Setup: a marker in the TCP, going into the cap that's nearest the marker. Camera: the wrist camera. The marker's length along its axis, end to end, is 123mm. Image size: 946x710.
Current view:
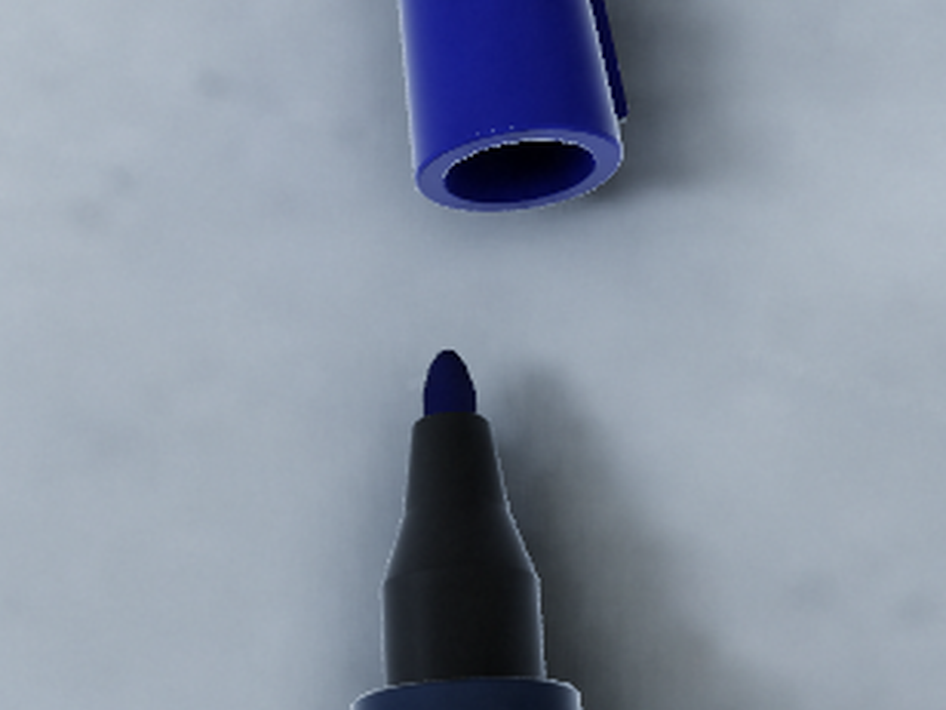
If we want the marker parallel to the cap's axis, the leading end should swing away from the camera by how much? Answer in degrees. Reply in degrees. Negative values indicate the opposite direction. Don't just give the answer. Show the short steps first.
If it were straight, the marker would be seen about 74° from end-on
It's seen about 67° from end-on
Its back end leans 74 - 67 = 7° towards the camera, so its leading end points away from the camera
Final answer: -7
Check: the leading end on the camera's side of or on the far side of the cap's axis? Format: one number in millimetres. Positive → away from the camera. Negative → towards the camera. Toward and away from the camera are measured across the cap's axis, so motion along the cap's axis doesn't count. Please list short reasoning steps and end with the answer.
Leading end at (446, 350), cap at (519, 173)
Gap along the axis ≈ 14.6 mm
Pushed straight in, it lands at (427, 195)
Its miss has a component of 10.0 px away from the camera
Scale that way ≈ 4.29 px/mm
Offset = 10.0 / 4.29 = 2.3 mm
Final answer: 2.3
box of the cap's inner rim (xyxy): [442, 140, 595, 203]
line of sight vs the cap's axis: 67°
